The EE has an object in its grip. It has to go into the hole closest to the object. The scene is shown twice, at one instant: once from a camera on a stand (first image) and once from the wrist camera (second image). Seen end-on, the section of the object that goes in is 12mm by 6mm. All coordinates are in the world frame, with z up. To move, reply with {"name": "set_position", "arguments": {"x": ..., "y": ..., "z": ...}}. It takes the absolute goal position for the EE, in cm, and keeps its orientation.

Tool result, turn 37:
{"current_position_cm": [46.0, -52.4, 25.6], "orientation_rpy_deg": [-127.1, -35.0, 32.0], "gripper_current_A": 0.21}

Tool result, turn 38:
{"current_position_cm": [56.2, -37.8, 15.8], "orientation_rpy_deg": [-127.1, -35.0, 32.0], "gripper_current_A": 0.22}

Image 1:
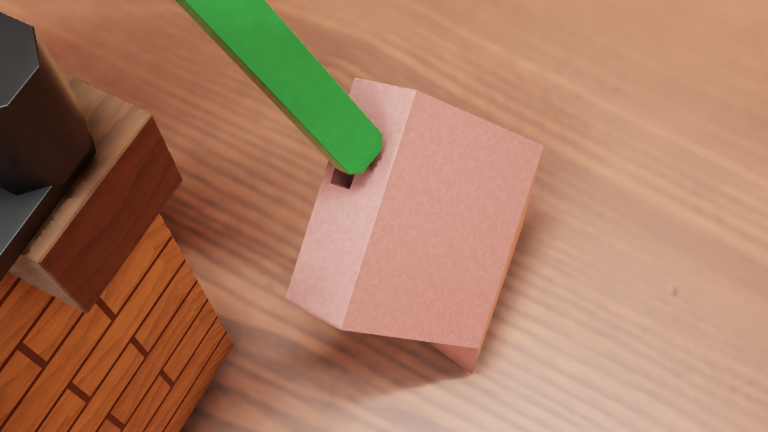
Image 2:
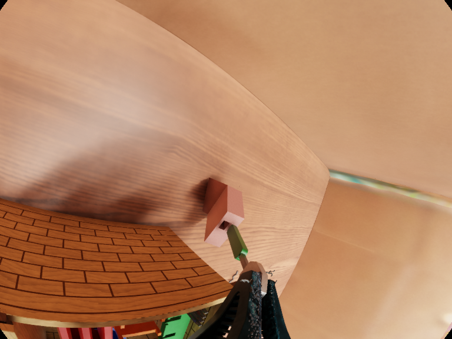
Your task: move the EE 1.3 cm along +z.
{"name": "set_position", "arguments": {"x": 56.2, "y": -37.8, "z": 17.1}}
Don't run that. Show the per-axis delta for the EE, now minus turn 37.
[10.2, 14.6, -9.8]
